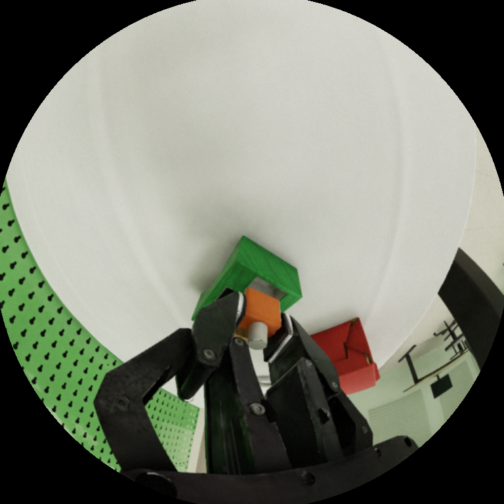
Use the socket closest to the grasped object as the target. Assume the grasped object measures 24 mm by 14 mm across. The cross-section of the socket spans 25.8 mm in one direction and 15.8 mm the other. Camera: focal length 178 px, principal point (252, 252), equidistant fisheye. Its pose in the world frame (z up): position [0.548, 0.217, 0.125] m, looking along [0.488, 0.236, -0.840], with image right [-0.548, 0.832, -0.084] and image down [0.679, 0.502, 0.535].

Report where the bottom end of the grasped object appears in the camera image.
(259, 299)
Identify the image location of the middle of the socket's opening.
(265, 292)
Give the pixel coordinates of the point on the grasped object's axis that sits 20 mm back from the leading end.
(258, 322)
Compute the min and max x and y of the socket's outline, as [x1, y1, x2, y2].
[243, 277, 287, 305]
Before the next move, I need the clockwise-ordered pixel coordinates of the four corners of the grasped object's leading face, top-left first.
(248, 285), (280, 299), (270, 311), (239, 299)
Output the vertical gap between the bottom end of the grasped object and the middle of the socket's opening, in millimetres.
10.3
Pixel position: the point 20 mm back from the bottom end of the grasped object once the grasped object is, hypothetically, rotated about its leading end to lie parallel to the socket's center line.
(258, 324)
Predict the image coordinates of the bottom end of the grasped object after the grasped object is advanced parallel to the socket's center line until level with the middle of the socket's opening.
(260, 288)
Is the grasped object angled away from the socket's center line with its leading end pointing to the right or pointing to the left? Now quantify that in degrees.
1 degree left
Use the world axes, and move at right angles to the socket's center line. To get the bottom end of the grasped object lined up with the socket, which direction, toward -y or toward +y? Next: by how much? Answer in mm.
5.3 mm +y
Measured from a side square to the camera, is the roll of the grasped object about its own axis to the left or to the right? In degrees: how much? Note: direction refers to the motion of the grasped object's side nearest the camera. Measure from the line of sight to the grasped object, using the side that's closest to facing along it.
26 degrees right
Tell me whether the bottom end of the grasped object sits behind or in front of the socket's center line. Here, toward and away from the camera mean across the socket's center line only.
in front
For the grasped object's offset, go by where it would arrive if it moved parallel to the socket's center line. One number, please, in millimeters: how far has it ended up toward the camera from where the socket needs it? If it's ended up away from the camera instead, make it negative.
+3.9 mm
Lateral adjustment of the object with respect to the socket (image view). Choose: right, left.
Right
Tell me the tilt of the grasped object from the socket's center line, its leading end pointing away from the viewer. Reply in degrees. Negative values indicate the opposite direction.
+6
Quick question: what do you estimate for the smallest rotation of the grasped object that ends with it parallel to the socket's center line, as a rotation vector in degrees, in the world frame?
[-3, 6, 0]
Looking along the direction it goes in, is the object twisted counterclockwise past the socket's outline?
Yes.
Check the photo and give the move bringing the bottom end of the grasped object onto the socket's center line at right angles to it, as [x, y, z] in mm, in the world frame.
[1.2, 5.3, 0.0]
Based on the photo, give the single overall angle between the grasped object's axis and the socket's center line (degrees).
6
